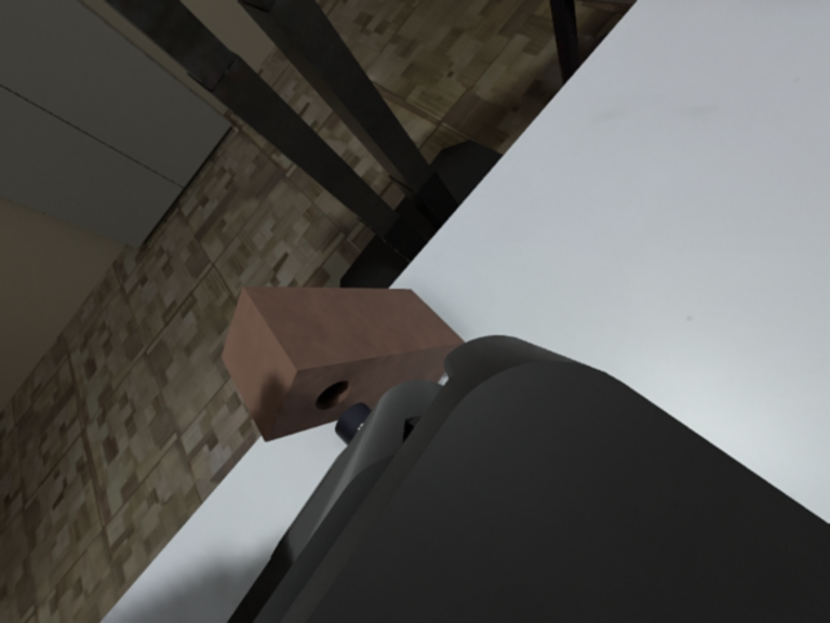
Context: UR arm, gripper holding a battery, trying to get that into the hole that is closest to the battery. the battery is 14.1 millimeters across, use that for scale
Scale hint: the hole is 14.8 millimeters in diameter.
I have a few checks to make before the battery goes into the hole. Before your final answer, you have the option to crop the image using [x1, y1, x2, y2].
[280, 350, 390, 460]
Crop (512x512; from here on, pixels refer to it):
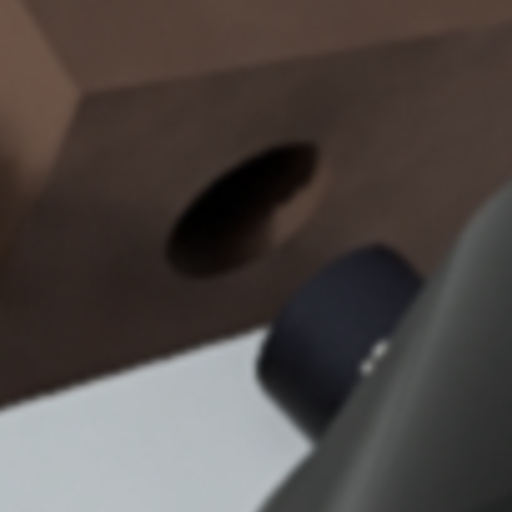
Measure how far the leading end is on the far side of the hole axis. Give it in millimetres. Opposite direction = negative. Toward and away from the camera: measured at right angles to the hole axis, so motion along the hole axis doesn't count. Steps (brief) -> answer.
Leading end at x=325, y=314, hole at x=251, y=211
Gap along the axis ≈ 10.8 mm
Pushed straight in, it lands at x=255, y=211
Its miss has a component of 2.5 px further from the camera
Scale that way ≈ 6.07 px/mm
Offset = 2.5 / 6.07 = 0.4 mm
Final answer: +0.4
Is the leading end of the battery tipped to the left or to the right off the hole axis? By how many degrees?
9 deg left
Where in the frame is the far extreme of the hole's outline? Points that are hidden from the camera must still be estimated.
x=275, y=247
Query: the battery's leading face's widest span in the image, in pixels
194
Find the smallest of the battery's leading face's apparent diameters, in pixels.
81
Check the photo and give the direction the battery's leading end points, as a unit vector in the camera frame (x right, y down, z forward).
[-0.71, -0.51, 0.48]
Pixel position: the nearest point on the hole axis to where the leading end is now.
x=321, y=314
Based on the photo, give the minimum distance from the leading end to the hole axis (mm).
0.5
